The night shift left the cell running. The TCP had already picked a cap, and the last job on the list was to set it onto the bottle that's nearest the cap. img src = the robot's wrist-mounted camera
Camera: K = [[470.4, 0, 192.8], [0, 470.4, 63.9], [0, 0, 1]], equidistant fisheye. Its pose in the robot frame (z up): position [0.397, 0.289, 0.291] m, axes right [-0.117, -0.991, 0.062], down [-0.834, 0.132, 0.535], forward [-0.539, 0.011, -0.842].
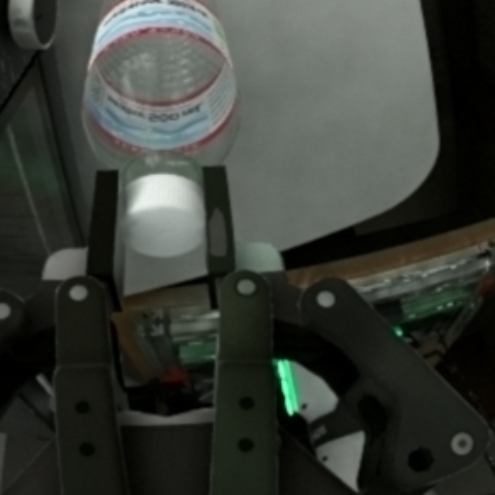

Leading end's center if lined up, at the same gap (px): (162, 211)
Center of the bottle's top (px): (162, 181)

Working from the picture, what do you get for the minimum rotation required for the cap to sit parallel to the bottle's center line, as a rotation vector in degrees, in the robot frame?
[1, 0, 0]
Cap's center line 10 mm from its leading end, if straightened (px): (163, 230)

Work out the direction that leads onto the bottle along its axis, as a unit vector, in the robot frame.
[0.00, 0.00, -1.00]
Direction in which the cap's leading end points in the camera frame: [-0.05, -0.54, 0.84]

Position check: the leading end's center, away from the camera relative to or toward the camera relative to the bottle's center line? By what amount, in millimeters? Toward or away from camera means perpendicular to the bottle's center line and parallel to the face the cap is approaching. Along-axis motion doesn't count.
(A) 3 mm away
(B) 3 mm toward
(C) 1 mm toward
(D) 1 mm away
B
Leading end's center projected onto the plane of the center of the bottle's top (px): (162, 174)
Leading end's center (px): (163, 204)

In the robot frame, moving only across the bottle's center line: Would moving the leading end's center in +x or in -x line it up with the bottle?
-x
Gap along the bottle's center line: 13 mm
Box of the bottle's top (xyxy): [120, 151, 204, 208]
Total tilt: 1°
